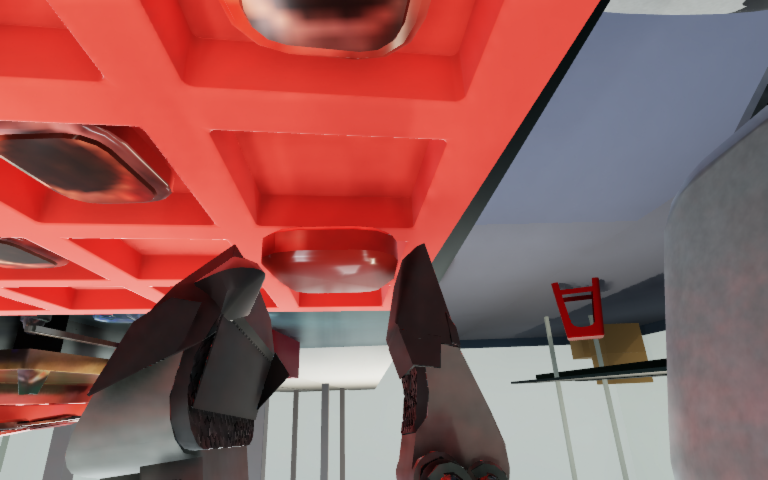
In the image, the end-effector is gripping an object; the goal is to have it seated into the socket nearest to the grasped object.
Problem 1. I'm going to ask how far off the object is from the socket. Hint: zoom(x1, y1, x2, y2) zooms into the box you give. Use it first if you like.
zoom(90, 0, 530, 440)
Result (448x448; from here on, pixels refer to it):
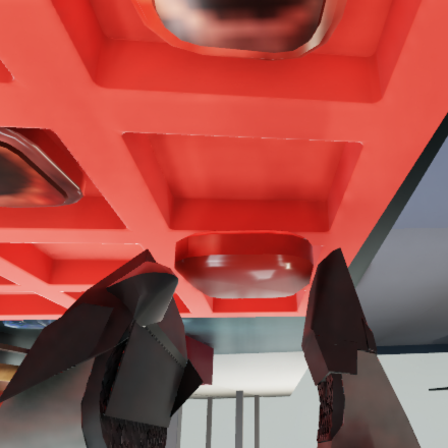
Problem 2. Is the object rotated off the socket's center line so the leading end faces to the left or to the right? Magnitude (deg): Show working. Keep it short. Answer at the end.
Leading end at (248, 250)
10 mm back along its center line: (247, 288)
If it were straight, that would be at (248, 287)
The difference has a component of 0.2 px to the left
At about 3.95 px/mm, that's 0.2 / 3.95 = 0.1 mm
Its back end leans asin(0.1 / 10) = 1° that way, so its leading end points to the right
Answer: right, 1 degree
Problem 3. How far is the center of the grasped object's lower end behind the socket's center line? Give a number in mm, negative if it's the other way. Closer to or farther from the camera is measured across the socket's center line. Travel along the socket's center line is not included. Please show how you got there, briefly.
Leading end at (248, 250), socket at (249, 195)
Gap along the axis ≈ 15.0 mm
Pushed straight in, it lands at (248, 199)
Its miss has a component of 4.5 px away from the viewer
Scale that way ≈ 1.69 px/mm
Offset = 4.5 / 1.69 = 2.7 mm
Answer: 2.7
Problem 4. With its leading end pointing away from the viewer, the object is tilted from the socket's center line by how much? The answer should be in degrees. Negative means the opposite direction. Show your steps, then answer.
If it were straight, the object would be seen about 70° from end-on
It's seen about 73° from end-on
Its back end leans 73 - 70 = 3° away from the viewer, so its leading end points toward the viewer
Answer: -3
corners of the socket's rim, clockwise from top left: (119, 133), (369, 140), (328, 232), (168, 232)
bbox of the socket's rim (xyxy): [119, 133, 369, 232]
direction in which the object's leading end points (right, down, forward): [-0.03, -0.95, 0.31]
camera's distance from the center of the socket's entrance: 11.4 cm
